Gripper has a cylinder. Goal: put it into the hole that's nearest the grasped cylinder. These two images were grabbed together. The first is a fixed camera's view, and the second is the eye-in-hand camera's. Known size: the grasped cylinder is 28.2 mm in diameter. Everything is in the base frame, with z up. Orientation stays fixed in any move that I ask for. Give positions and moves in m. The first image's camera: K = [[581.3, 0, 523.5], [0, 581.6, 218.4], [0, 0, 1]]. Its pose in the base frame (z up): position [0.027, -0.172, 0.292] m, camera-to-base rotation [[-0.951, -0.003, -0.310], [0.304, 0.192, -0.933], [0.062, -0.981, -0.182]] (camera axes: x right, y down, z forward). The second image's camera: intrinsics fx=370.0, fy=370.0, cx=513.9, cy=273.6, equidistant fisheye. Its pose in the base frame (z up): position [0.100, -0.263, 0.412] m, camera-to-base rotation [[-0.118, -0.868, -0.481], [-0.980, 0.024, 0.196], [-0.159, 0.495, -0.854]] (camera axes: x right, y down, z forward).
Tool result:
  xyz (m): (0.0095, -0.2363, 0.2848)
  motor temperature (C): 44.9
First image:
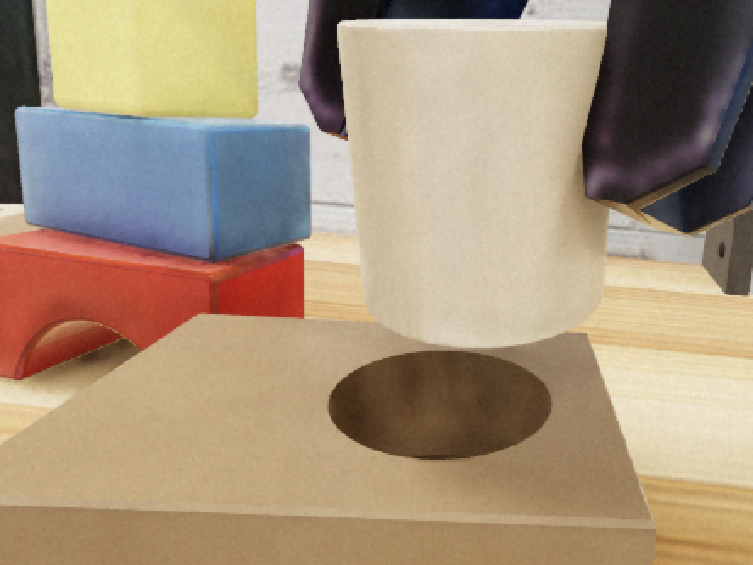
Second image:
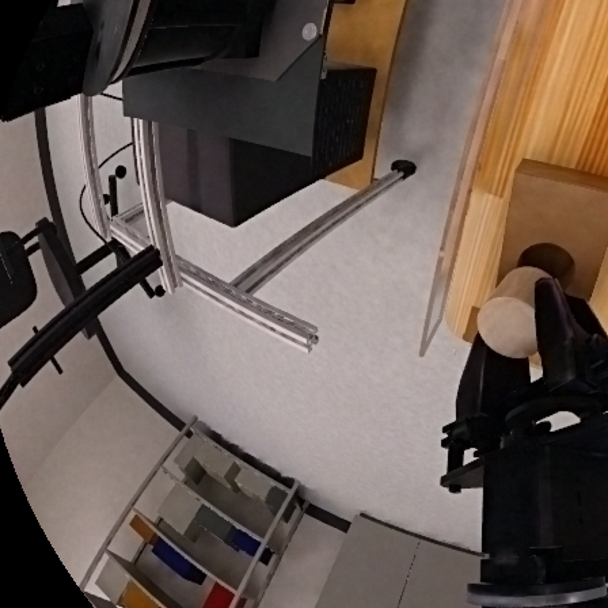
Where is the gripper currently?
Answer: (0.0095, -0.2363, 0.2848)
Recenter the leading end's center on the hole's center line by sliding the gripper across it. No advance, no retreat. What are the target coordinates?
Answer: (0.0130, -0.2420, 0.2848)
